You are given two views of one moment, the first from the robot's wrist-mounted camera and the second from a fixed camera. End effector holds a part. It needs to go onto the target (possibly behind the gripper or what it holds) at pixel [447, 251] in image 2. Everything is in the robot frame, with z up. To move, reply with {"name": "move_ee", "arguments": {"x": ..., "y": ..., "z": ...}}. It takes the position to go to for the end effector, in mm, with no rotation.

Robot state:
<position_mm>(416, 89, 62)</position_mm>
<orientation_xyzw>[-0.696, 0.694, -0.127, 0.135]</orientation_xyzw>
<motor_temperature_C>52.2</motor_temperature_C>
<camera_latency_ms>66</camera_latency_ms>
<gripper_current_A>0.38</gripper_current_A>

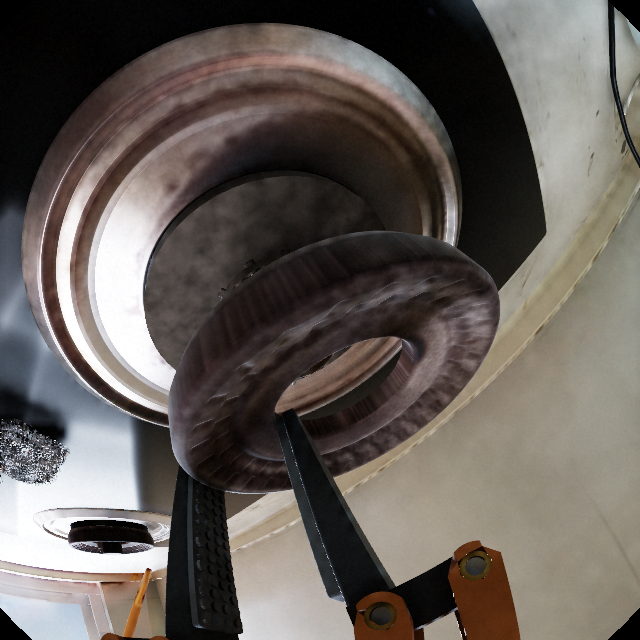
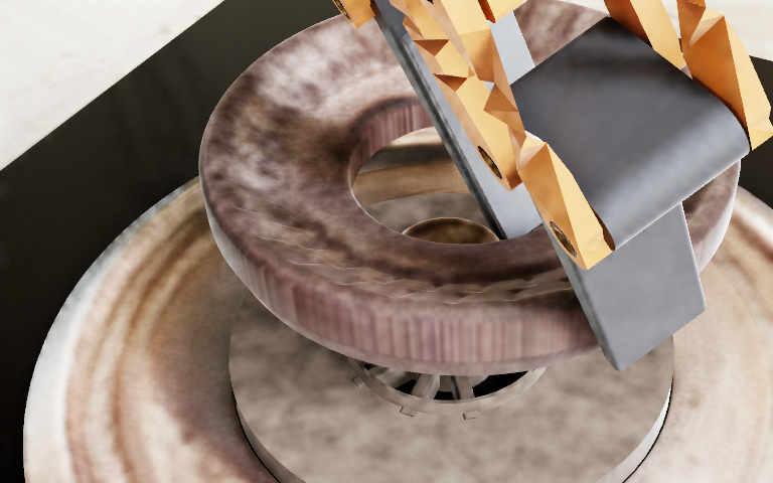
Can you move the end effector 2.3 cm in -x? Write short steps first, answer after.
Now at (416, 89, 62)
Move by (-23, 0, 0)
x: 416 - 23 = 393
y: 89 + 0 = 89
z: 62 + 0 = 62
So: {"name": "move_ee", "arguments": {"x": 393, "y": 89, "z": 62}}
